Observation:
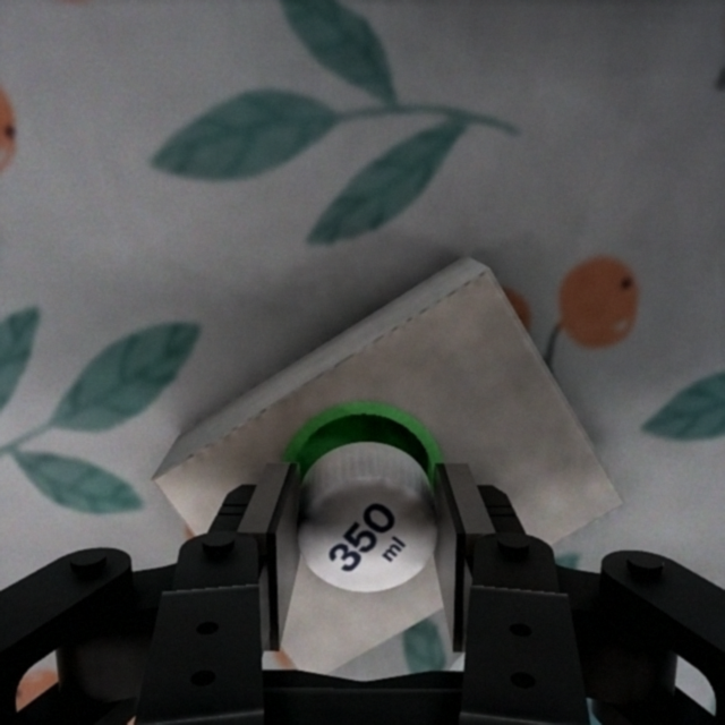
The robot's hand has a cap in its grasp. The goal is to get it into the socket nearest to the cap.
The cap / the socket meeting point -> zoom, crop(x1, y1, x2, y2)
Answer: crop(240, 400, 480, 640)
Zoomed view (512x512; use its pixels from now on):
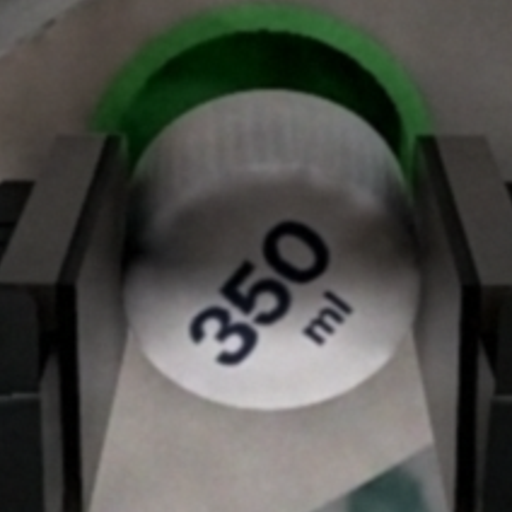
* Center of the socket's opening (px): (260, 173)
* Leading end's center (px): (266, 210)
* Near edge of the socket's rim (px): (247, 30)
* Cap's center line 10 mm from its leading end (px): (270, 268)
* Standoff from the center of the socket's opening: 5.0 mm
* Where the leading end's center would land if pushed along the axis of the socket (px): (264, 190)
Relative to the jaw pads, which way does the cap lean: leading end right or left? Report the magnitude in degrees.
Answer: Left, 3°
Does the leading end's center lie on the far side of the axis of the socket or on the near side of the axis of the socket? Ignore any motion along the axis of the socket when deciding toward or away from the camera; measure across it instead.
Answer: Far side
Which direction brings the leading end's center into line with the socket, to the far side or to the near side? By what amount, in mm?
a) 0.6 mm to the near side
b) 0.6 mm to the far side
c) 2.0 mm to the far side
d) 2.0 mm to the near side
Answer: d
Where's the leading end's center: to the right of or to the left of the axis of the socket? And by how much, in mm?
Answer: Right, 0.2 mm
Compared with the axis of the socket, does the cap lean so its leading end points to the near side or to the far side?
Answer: Near side
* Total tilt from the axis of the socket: 11°
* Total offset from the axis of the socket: 2.0 mm
